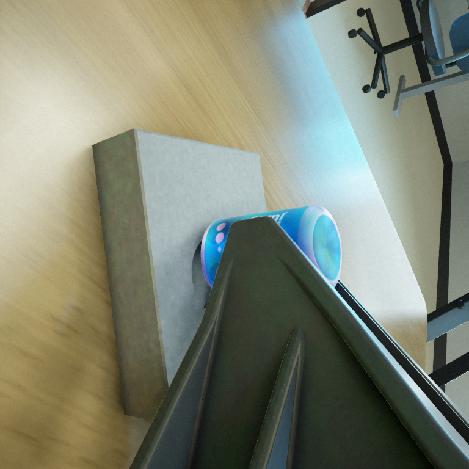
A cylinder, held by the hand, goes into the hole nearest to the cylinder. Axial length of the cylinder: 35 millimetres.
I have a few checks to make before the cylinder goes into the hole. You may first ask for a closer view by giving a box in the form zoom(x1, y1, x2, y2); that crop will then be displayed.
zoom(100, 150, 370, 420)
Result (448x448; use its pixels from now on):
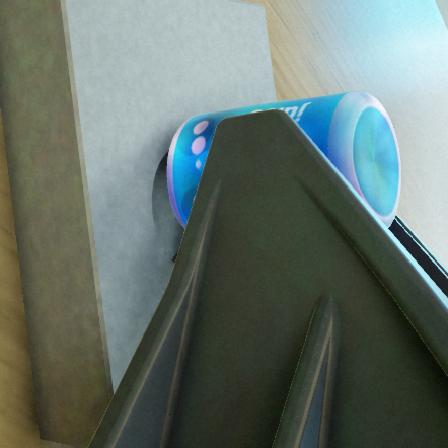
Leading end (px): [197, 177]
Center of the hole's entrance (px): [193, 205]
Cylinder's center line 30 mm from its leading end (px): [349, 165]
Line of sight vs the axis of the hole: 52°
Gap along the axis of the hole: 0.0033 m
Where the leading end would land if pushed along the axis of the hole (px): [183, 179]

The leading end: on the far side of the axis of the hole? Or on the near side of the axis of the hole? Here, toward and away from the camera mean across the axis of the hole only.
Near side

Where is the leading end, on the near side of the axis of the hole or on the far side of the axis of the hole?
Near side

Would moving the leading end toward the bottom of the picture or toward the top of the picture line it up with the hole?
Down

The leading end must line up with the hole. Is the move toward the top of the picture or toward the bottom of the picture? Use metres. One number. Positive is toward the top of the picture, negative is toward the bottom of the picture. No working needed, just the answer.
-0.0050
